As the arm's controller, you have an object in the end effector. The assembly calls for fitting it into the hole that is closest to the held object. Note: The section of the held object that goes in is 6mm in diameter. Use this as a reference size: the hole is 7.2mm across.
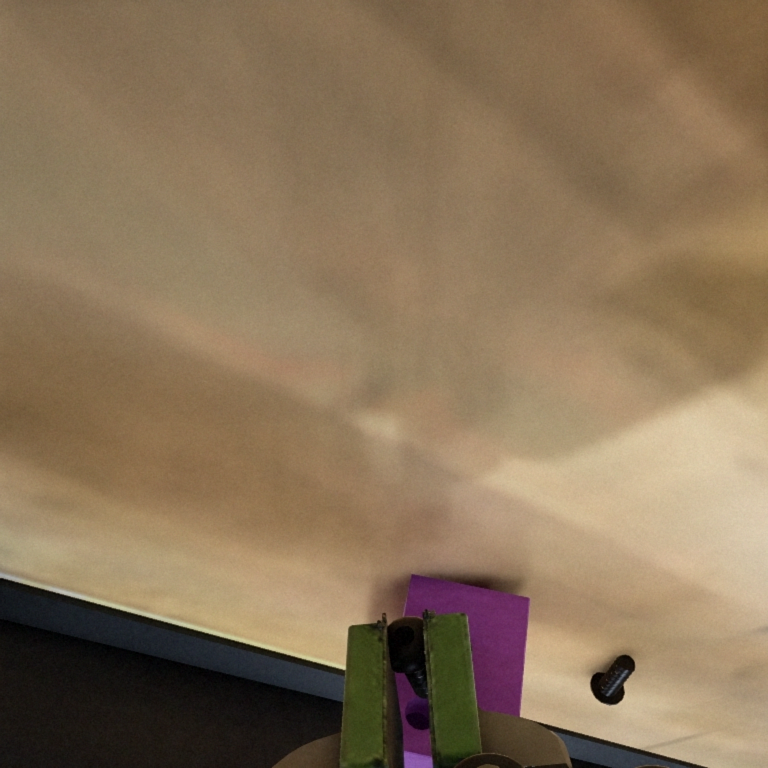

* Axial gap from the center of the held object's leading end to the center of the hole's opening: 25.5 mm
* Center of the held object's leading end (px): (428, 686)
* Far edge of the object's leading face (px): (433, 671)
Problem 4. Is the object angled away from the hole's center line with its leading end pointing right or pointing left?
Right
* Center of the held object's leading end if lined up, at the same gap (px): (434, 672)
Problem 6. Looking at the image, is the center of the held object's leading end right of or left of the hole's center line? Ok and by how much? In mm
Left, 0.2 mm
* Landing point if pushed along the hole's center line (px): (416, 725)
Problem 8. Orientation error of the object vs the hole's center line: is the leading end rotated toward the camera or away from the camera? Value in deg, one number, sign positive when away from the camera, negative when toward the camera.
-1
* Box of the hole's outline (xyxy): [404, 696, 437, 730]
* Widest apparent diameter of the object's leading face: 31 px
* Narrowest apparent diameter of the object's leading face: 28 px
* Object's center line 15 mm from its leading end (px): (409, 648)
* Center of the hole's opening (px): (421, 713)
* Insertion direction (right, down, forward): [-0.07, 0.61, 0.79]
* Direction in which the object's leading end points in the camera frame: [0.26, 0.69, 0.67]
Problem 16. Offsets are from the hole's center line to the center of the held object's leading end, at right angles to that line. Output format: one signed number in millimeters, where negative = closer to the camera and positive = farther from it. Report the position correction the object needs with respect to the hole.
2.9
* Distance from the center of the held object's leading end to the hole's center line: 2.9 mm
